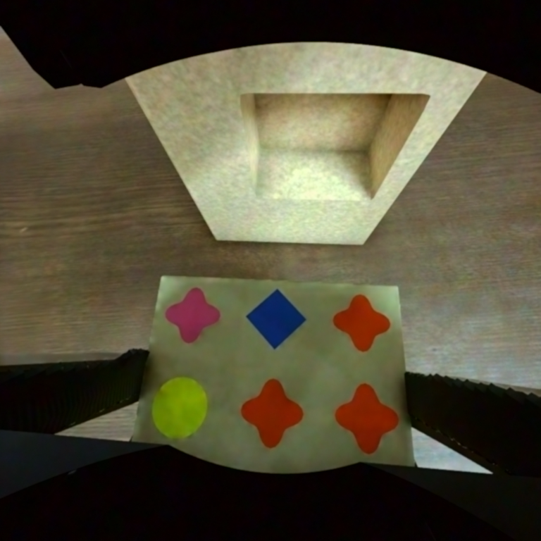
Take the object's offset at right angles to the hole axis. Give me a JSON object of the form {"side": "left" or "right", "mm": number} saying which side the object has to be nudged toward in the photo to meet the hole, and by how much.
{"side": "right", "mm": 14.2}

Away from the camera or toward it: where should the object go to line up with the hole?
Away from it
